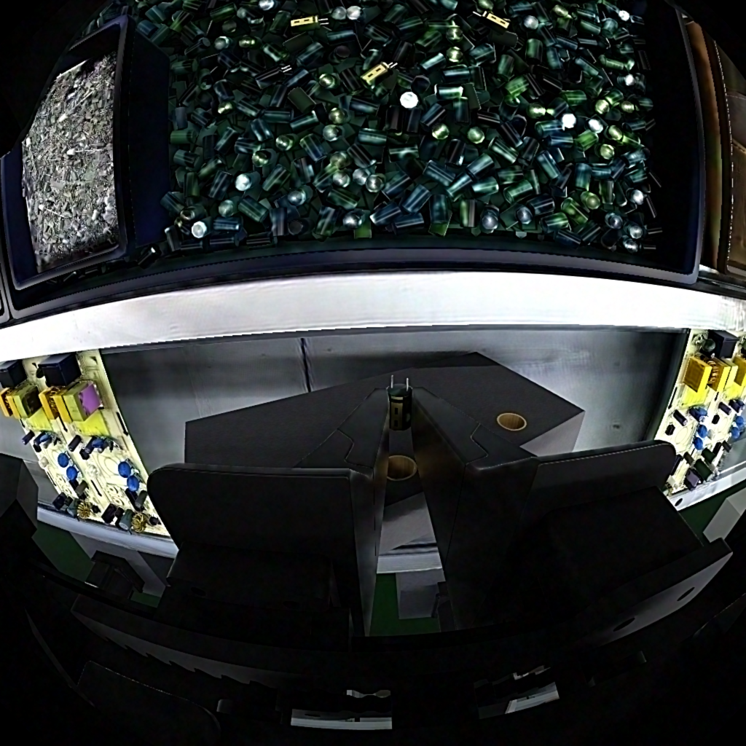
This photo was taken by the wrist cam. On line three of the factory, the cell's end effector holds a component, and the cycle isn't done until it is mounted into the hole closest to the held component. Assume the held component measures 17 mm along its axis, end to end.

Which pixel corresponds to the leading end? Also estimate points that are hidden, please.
(398, 424)
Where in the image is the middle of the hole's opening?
(398, 467)
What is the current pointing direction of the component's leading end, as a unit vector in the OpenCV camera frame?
[0.02, 0.90, 0.43]
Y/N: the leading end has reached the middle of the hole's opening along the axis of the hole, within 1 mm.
No
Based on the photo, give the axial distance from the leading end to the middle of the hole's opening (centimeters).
1.48 cm
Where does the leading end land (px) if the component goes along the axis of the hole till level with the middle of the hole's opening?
(398, 459)
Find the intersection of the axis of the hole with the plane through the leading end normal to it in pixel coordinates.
(398, 432)
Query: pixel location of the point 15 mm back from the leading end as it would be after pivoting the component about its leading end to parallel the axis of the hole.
(399, 384)
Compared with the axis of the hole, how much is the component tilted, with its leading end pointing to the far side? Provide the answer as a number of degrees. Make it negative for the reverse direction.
0
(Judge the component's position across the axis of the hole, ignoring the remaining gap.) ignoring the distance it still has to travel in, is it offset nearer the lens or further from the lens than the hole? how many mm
further from the lens, 4.5 mm
